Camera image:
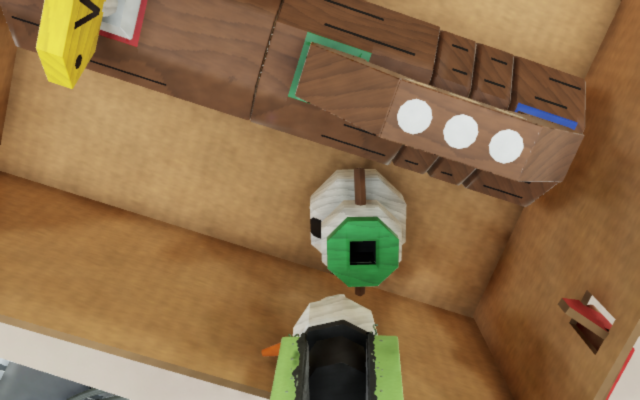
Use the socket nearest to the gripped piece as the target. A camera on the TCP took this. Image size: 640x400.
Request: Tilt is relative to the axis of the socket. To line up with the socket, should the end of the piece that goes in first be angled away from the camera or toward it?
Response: away

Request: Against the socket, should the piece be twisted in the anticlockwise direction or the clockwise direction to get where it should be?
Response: clockwise

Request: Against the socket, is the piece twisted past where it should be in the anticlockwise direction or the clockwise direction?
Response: anticlockwise

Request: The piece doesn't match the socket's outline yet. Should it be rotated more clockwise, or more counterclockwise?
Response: It should be rotated more clockwise.

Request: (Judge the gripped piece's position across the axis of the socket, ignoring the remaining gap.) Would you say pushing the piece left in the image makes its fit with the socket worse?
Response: Yes

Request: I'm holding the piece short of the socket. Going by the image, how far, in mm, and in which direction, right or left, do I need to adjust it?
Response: 11 mm, right

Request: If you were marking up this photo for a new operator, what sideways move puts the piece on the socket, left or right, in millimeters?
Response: Right, 11 mm

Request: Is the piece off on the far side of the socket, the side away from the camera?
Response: Yes

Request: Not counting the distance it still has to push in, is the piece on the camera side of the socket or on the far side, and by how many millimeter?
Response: On the far side, 10 mm.

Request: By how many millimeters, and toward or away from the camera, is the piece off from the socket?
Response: 10 mm away from the camera.

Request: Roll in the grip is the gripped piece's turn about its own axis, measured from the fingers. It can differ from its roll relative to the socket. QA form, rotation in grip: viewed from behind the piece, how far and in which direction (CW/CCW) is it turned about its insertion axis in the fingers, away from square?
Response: 14.1° CCW

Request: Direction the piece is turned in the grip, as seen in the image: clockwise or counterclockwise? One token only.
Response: counterclockwise
